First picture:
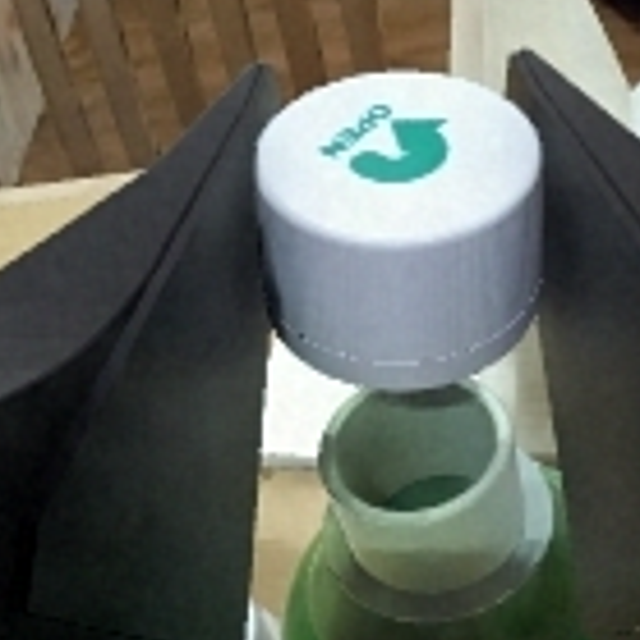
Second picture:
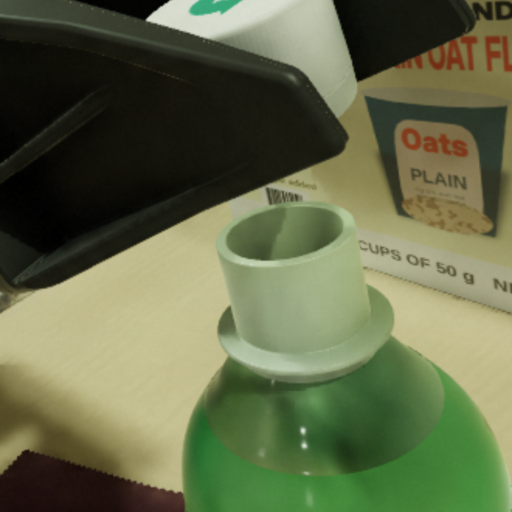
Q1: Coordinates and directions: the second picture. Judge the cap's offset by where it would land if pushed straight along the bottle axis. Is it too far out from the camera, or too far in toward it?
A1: Too far in toward the camera, 5 mm.
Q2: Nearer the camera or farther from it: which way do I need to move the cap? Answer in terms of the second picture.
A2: Farther from it.
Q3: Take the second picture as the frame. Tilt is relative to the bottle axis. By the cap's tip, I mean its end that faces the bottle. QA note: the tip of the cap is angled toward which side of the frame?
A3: Right
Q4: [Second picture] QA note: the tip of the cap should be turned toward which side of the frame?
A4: Left
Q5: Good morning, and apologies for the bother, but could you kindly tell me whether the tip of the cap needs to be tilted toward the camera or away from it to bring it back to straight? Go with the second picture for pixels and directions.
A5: Toward
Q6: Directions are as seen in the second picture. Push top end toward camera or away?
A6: away
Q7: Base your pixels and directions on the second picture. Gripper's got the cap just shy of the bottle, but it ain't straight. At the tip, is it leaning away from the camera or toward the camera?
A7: Away
